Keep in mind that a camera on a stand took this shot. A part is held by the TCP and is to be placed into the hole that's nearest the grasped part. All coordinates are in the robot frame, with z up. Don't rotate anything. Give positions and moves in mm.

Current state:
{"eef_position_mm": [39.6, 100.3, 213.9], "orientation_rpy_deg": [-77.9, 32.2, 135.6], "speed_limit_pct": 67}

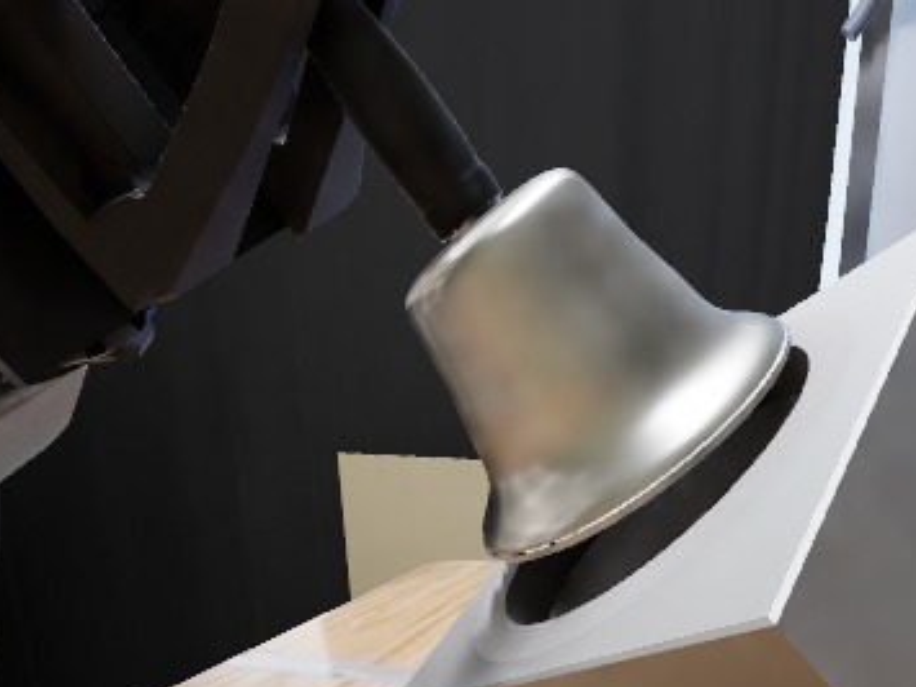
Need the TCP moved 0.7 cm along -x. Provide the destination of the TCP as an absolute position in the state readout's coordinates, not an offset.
[32.6, 100.3, 213.9]
